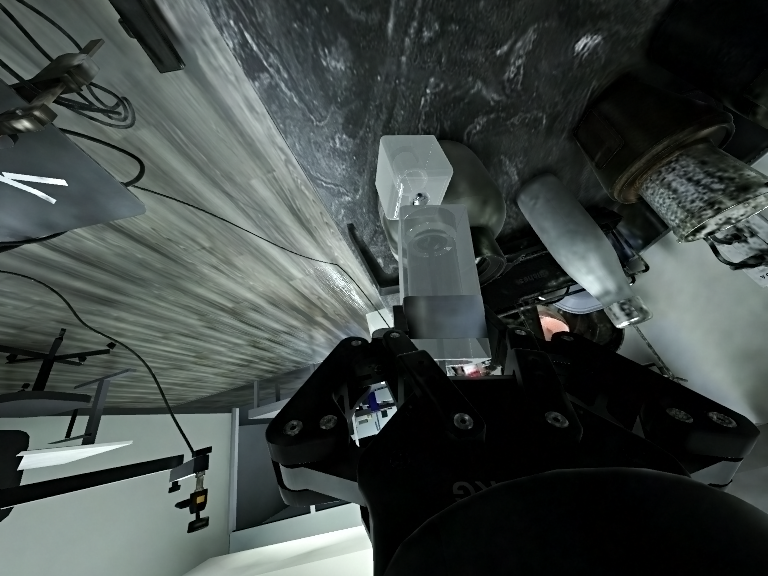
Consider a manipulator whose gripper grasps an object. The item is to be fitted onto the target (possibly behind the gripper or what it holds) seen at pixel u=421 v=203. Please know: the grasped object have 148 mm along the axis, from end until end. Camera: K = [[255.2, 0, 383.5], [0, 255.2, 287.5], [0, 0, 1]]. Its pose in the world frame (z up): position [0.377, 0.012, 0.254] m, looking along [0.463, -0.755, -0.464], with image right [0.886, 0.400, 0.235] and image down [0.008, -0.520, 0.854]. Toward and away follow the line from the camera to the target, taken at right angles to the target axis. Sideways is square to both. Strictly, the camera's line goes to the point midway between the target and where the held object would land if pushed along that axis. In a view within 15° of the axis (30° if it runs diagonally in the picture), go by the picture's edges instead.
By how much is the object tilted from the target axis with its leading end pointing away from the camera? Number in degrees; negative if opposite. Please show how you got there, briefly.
Leading end at x=428, y=224
50 mm back along its center line: x=434, y=283
If it were straight, that would be at x=451, y=277
The difference has a component of 0.4 px further from the camera
At about 0.61 px/mm, that's 0.4 / 0.61 = 0.7 mm
Its back end leans asin(0.7 / 50) = 1° that way, so its leading end points nearer to the camera
Answer: -1
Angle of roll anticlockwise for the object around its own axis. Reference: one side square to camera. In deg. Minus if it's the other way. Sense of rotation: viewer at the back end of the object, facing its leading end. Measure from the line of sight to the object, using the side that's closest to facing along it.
-12
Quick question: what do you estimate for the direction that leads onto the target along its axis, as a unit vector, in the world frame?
[0.00, 0.00, -1.00]
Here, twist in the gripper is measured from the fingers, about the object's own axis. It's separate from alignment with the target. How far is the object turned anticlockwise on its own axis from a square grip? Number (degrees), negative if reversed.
-1
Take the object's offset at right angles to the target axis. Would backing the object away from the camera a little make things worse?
Yes
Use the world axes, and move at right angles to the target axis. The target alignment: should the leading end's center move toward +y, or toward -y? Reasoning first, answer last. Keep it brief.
Move to the right ≈ 1.2 mm, along [0.67, 0.74, 0.00]
Move further from the camera ≈ -7.6 mm, along [0.74, -0.67, 0.00]
y: 1.2 × 0.74 + -7.6 × -0.67 = 6.0 mm
Answer: +y
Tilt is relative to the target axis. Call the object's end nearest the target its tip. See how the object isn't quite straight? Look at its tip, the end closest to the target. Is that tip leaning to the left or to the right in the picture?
Right
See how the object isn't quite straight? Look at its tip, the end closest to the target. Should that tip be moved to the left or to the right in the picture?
Left
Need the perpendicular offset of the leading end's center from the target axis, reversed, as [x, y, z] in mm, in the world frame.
[-4.9, 6.0, 0.0]
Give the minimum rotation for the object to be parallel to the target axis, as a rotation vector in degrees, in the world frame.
[-11, 9, 0]
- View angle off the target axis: 48°
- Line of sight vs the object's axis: 55°
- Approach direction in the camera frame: [-0.23, -0.85, 0.46]
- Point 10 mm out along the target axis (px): x=425, y=212
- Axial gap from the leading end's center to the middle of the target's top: 15.8 mm
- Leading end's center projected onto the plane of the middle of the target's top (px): x=422, y=210
